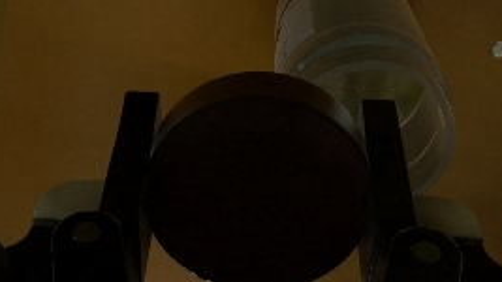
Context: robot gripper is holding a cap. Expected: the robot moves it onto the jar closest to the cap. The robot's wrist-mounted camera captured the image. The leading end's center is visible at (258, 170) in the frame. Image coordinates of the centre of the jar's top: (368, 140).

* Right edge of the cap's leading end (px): (367, 160)
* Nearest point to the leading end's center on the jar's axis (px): (377, 180)
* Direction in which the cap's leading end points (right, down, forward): [0.04, -0.45, 0.89]
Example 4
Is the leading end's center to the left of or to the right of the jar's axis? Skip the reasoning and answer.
Left
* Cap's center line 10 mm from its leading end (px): (257, 196)
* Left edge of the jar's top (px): (281, 148)
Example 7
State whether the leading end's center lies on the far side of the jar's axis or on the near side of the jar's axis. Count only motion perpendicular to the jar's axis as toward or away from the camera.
Near side
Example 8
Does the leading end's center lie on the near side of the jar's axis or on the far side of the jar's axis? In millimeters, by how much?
Near side, 4.7 mm
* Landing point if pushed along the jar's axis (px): (260, 131)
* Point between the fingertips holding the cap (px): (258, 124)
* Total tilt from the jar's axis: 1 deg
